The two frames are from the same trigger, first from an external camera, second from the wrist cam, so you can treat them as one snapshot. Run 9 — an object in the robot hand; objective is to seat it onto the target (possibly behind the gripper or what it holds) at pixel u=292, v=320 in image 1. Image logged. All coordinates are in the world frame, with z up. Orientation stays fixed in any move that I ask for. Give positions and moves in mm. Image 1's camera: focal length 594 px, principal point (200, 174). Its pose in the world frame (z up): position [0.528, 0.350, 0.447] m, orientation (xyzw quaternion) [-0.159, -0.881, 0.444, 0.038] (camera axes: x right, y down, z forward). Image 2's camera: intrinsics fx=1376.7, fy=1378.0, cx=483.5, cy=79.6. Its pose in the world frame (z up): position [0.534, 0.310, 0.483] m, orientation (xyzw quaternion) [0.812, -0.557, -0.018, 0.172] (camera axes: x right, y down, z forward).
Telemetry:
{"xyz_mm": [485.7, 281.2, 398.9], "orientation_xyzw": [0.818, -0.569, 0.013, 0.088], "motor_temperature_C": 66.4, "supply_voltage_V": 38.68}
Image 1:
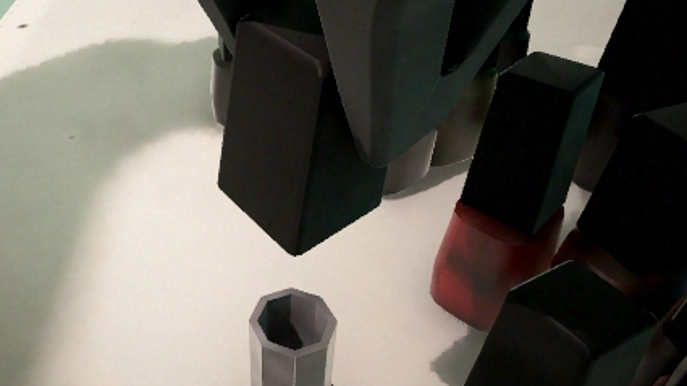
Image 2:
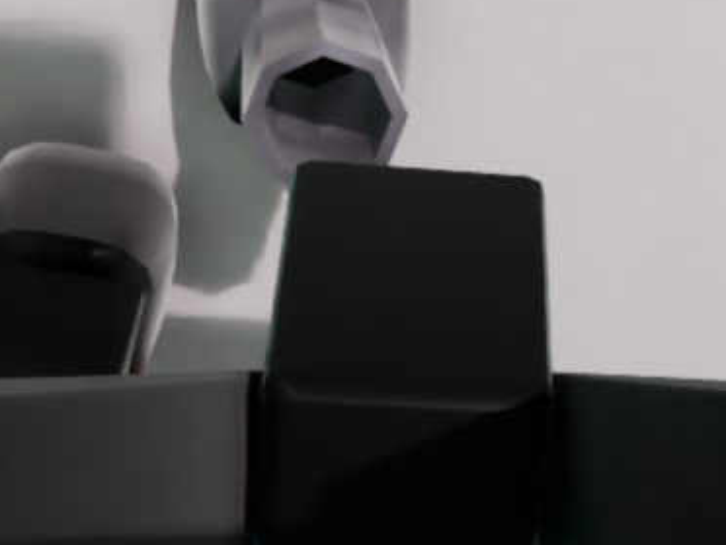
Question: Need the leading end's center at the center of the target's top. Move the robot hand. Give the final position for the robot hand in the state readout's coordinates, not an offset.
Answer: [489.7, 288.6, 377.1]
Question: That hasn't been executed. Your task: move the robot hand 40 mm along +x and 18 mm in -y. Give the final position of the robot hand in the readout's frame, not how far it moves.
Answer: [525.7, 263.2, 398.9]
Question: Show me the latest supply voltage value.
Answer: 38.68 V
